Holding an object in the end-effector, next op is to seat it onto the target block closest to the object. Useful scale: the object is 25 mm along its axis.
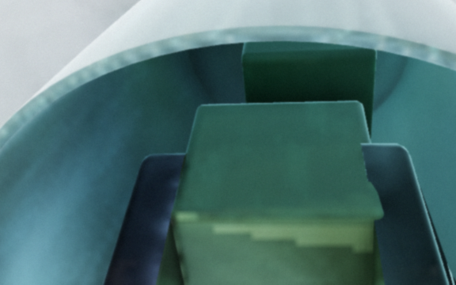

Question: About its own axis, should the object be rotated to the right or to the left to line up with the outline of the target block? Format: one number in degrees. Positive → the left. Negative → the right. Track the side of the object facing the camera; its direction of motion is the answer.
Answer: 0

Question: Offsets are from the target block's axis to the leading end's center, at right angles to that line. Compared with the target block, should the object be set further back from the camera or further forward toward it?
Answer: Further back

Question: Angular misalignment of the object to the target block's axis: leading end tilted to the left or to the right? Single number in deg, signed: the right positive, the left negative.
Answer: -1

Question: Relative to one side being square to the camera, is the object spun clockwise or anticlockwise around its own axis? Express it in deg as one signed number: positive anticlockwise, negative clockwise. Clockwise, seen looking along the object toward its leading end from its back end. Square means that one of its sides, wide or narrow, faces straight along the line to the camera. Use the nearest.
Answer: 3
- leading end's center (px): (281, 164)
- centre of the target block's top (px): (308, 110)
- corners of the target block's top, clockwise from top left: (240, 55), (378, 50), (371, 160), (249, 161)
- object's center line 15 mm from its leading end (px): (279, 230)
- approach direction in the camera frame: [0.10, -0.56, 0.82]
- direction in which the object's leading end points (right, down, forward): [0.09, -0.57, 0.82]
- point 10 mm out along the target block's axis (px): (309, 139)
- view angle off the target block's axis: 33°
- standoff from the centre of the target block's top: 21.0 mm
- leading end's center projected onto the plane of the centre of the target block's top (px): (283, 98)
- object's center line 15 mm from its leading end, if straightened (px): (278, 229)
